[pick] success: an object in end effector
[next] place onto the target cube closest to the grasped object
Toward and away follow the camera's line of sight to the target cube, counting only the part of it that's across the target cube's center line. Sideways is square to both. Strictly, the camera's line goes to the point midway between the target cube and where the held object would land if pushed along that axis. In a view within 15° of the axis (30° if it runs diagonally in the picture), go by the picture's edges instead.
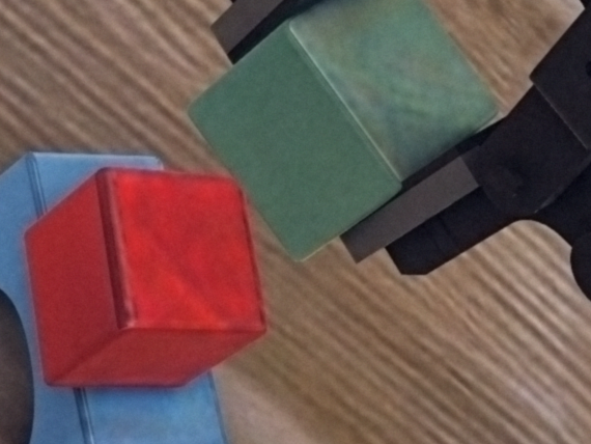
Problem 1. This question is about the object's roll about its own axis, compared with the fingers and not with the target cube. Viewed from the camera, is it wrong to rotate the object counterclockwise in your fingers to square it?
Yes
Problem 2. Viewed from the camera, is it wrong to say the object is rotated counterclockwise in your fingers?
No
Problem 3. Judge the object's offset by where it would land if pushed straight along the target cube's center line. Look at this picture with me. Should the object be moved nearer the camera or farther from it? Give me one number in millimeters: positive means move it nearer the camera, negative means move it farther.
+7.0 mm
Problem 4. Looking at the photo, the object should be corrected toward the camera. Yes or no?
Yes
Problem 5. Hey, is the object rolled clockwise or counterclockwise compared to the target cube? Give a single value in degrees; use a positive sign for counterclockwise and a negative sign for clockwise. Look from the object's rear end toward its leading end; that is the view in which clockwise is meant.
33
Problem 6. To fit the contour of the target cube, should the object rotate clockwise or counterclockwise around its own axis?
clockwise
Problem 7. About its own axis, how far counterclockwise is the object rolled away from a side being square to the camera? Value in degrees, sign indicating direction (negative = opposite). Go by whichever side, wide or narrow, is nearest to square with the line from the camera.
-2
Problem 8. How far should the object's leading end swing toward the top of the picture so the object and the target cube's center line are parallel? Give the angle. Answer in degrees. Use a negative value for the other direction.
1
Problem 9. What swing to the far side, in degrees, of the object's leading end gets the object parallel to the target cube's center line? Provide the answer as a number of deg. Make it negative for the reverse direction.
1
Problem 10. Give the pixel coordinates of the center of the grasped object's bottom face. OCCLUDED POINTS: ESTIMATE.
(291, 150)
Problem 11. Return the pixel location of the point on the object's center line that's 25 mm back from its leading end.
(383, 80)
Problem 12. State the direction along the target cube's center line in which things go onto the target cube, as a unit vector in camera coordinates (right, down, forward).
[-0.58, 0.36, 0.73]
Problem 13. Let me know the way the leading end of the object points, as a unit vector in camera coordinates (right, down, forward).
[-0.58, 0.38, 0.72]
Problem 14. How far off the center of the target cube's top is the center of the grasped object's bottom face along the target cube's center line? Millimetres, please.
26.5 mm
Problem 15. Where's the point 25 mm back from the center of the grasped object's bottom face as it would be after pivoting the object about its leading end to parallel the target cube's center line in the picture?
(383, 83)
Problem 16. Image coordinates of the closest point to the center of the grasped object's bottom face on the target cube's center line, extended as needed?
(278, 185)
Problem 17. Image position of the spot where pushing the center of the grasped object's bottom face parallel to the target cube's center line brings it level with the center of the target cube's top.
(204, 213)
